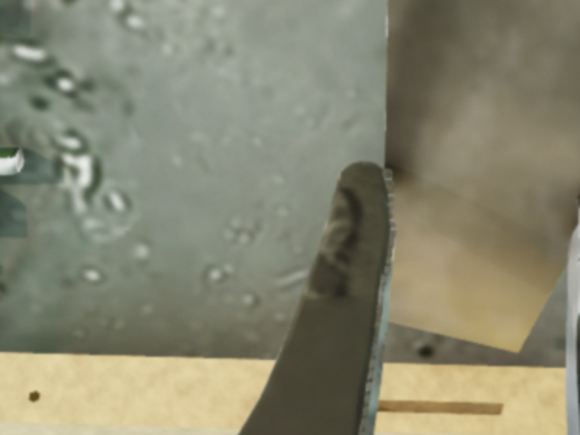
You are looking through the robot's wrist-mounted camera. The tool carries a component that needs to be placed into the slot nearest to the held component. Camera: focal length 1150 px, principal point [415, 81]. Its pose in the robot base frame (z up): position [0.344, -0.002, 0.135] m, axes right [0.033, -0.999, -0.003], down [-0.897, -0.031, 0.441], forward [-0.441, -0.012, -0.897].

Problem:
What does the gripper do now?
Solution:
Swing the component's tail end 10 degrees farther from the camera, pivoting on its leading end. Turn it 12 degrees counterclockwise, as seen from its tail end. Shift the component 1.3 mm left and 9.5 mm closer to the camera. Then push it straight in.

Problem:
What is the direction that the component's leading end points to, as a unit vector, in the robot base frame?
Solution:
[-0.77, 0.01, -0.63]

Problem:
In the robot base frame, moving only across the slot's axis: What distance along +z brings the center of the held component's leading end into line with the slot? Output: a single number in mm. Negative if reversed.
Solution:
+8.1

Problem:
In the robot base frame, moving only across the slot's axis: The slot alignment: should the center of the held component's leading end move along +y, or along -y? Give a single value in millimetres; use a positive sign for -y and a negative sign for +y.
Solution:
-2.4

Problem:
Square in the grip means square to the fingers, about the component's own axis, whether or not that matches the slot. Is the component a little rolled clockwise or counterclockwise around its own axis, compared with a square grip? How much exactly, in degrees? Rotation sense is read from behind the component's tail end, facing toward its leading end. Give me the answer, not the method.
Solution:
9 degrees clockwise

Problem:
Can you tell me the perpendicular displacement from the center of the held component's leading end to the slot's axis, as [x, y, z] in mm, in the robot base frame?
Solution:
[-4.5, 2.4, 8.1]

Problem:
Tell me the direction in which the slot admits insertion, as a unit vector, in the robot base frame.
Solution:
[-0.88, 0.00, -0.48]
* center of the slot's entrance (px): [433, 407]
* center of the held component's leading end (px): [450, 333]
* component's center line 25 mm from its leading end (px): [460, 296]
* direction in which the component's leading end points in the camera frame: [-0.03, 0.41, 0.91]
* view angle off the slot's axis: 19 degrees
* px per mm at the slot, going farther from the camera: 5.9
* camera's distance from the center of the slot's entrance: 19.9 cm
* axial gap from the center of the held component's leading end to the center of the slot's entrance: 9.3 mm
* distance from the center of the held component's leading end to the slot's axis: 9.6 mm
